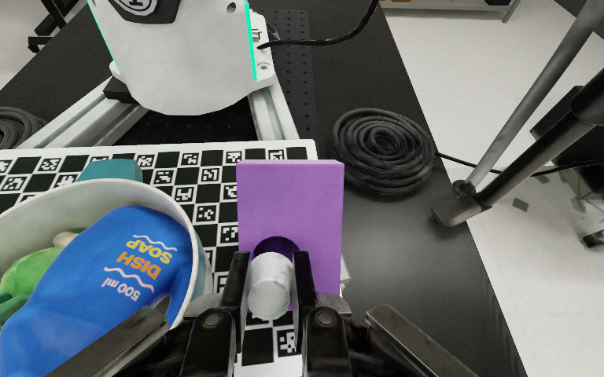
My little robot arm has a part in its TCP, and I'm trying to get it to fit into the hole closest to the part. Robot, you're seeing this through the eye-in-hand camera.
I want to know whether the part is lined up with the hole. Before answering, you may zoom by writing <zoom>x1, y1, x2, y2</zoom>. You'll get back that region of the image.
<zoom>210, 210, 320, 320</zoom>
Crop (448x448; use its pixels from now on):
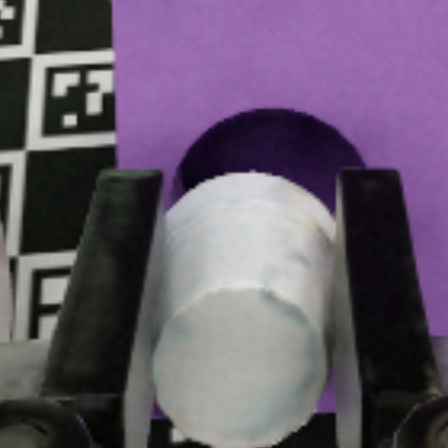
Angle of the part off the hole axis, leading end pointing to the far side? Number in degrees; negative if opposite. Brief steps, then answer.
Leading end at (247, 266)
20 mm back along its center line: (241, 349)
If it were straight, that would be at (239, 357)
The difference has a component of 7.6 px to the near side
At about 8.5 px/mm, that's 7.6 / 8.5 = 0.9 mm
Its tail end leans asin(0.9 / 20) = 3° that way, so its leading end points to the far side
Answer: 3
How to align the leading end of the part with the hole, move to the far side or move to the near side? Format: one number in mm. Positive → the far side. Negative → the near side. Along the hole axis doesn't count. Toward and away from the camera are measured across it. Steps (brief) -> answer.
Leading end at (247, 266), hole at (271, 207)
Gap along the axis ≈ 7.9 mm
Pushed straight in, it lands at (250, 237)
Its miss has a component of 30.8 px to the far side
Scale that way ≈ 7.09 px/mm
Offset = 30.8 / 7.09 = 4.3 mm
Answer: -4.3
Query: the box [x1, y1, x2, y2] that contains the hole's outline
[168, 108, 374, 303]
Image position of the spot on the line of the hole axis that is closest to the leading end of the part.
(270, 234)
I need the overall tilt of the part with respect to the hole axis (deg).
3°
